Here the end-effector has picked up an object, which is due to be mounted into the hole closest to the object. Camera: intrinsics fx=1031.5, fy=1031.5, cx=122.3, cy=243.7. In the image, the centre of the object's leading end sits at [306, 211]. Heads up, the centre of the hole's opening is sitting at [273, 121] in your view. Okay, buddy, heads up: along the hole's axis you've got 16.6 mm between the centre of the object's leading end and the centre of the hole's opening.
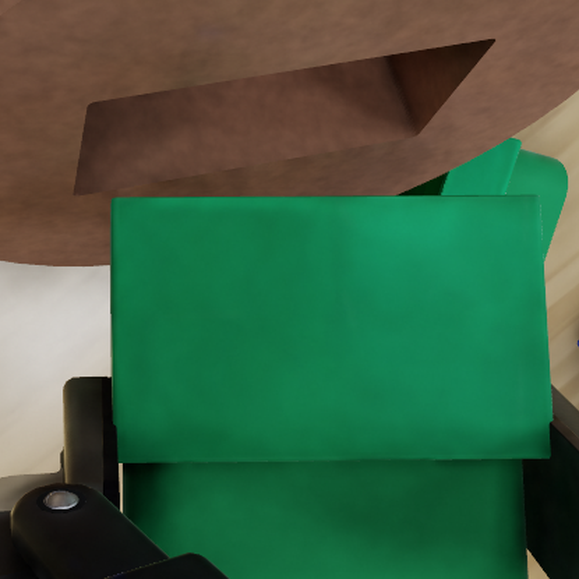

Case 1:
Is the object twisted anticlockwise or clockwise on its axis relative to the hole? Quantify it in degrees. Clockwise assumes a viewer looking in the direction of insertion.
anticlockwise, 6.9°

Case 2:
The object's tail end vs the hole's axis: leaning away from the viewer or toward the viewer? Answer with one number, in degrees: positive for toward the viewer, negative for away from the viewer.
-9.3

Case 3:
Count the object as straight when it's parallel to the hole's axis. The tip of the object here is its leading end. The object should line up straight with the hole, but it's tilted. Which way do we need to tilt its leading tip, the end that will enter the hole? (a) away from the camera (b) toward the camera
a

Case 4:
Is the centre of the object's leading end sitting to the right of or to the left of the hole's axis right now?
right

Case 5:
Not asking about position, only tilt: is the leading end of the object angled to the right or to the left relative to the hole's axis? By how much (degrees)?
right, 15.5°

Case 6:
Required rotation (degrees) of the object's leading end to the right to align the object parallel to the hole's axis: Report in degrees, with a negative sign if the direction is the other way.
-15.5
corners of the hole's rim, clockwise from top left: [87, 103], [498, 37], [416, 136], [72, 197]
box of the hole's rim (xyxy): [72, 37, 498, 197]
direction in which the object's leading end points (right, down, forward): [-0.01, -0.99, 0.12]
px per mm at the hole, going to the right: 6.1
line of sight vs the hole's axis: 66.9°
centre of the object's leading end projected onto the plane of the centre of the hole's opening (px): [277, 120]
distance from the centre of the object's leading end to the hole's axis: 1 mm
